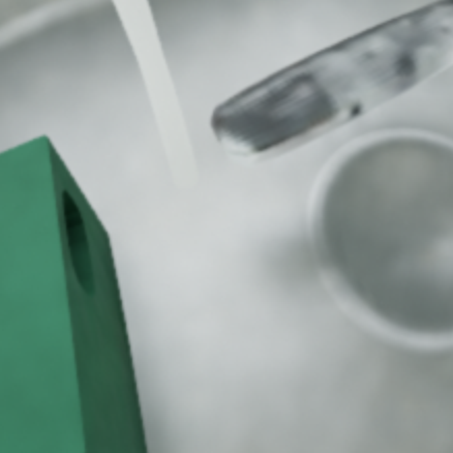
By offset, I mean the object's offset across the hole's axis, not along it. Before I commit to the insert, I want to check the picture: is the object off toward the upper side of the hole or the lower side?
It's off toward the upper side in the picture.
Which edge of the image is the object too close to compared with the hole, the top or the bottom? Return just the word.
top
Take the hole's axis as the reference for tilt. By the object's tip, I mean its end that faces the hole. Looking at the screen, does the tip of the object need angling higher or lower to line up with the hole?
Higher
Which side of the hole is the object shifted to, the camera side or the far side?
The far side, 7.6 mm.
